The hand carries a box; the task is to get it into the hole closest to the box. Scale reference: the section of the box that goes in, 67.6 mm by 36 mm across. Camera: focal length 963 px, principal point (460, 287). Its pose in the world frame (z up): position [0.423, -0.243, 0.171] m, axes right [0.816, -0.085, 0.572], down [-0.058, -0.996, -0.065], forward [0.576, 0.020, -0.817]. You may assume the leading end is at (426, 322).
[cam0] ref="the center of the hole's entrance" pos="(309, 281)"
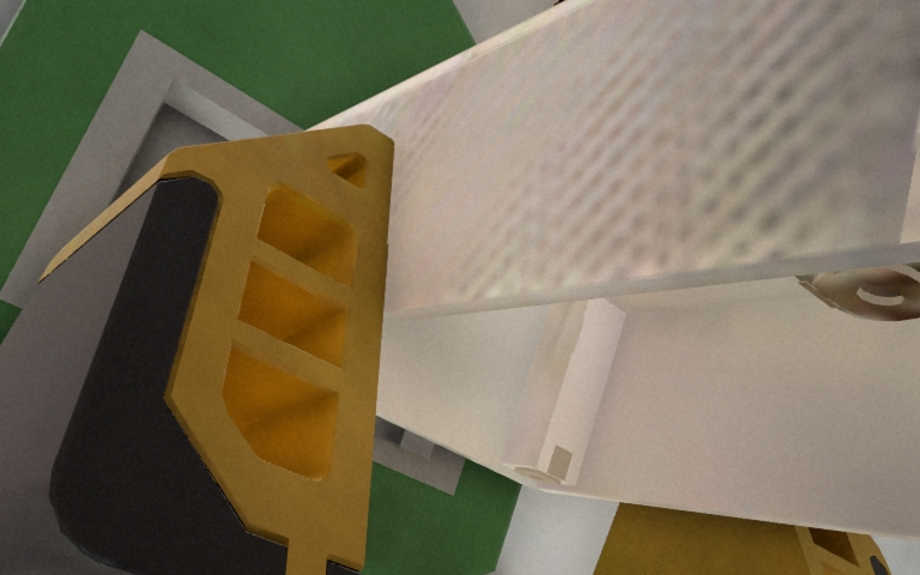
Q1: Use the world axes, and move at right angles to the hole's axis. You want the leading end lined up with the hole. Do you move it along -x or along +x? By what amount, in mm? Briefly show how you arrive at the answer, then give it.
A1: Move toward the bottom of the picture ≈ -9.1 mm, along [0.03, -1.00, 0.00]
Move to the far side ≈ -14.9 mm, along [1.00, 0.03, 0.00]
x: -9.1 × 0.03 + -14.9 × 1.0 = -15.2 mm
Answer: -x, 15.2 mm

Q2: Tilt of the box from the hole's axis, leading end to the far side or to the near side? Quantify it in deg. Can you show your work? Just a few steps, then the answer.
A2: Leading end at (426, 322)
50 mm back along its center line: (636, 311)
If it were straight, that would be at (640, 308)
The difference has a component of 3.9 px to the near side
At about 5.62 px/mm, that's 3.9 / 5.62 = 0.7 mm
Its back end leans asin(0.7 / 50) = 1° that way, so its leading end points to the far side
Answer: far side, 1°

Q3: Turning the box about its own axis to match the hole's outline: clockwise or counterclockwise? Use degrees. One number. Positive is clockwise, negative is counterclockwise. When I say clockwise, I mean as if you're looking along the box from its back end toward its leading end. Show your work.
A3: Across its leading end, its midline runs from (388, 421) to (461, 230)
Matched to the hole, that would run from (389, 421) to (460, 230)
So it's rolled about 0°
Answer: 0

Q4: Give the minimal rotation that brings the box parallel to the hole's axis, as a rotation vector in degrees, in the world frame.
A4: [0, 1, 0]

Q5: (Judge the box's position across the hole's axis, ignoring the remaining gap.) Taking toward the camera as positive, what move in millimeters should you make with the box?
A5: 14.9 mm

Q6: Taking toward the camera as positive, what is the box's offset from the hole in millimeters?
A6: -14.9 mm

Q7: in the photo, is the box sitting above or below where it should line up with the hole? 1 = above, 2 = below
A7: 2

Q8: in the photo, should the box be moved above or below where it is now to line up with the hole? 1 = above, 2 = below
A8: 1

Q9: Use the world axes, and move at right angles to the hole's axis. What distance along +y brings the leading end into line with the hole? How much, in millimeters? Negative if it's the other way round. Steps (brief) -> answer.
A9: Move toward the bottom of the picture ≈ -9.1 mm, along [0.03, -1.00, 0.00]
Move to the far side ≈ -14.9 mm, along [1.00, 0.03, 0.00]
y: -9.1 × -1.0 + -14.9 × 0.03 = 8.7 mm
Answer: +8.7

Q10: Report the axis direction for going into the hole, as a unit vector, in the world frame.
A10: [0.00, 0.00, -1.00]

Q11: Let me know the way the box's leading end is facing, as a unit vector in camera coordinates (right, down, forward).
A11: [-0.56, 0.06, 0.83]

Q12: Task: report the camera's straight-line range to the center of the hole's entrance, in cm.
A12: 16.7 cm

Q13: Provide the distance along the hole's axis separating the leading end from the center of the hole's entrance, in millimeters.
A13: 12.2 mm

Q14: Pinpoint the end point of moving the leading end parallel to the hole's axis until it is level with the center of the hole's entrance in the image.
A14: (389, 325)

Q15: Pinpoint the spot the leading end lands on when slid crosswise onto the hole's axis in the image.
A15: (342, 276)
